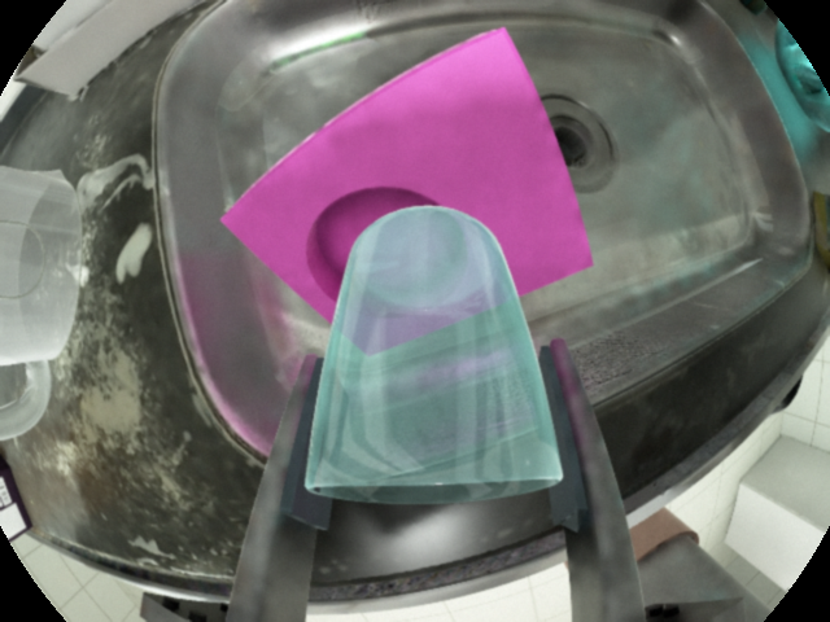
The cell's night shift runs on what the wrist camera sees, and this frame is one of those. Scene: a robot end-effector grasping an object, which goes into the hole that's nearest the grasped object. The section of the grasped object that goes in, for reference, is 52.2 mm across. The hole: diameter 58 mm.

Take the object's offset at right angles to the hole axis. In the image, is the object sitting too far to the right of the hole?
Yes
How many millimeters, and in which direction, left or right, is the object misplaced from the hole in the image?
13.8 mm, right
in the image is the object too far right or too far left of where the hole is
too far right
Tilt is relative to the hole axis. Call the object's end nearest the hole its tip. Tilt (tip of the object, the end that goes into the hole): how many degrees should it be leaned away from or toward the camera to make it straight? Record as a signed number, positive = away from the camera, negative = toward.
7°
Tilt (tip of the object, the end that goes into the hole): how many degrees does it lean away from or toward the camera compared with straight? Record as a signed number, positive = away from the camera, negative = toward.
-7°
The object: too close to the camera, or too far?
Too close
